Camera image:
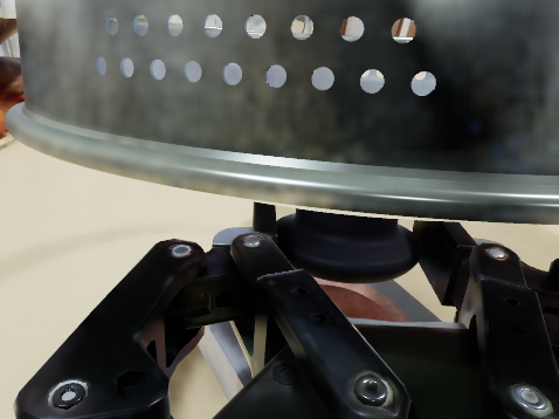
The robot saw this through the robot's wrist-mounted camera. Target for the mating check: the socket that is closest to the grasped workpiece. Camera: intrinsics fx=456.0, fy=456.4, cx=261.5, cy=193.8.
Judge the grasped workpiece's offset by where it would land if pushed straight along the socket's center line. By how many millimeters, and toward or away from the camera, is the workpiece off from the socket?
2.5 mm away from the camera.
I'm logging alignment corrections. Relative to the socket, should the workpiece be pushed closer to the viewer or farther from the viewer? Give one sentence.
It should be pushed closer to the viewer.
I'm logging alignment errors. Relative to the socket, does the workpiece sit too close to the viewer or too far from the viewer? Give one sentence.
It sits too far from the viewer.
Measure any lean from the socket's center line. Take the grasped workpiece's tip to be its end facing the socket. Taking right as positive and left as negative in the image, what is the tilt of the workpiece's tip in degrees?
3.4°
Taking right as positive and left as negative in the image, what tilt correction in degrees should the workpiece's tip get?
-3.4°
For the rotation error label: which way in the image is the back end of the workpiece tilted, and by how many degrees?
Left, 3.4°
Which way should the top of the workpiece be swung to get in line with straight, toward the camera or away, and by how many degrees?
Toward the camera, 13.6°
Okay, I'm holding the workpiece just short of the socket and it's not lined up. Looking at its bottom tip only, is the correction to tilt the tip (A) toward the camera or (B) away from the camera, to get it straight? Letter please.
B
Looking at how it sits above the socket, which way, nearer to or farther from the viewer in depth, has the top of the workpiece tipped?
Away from the viewer
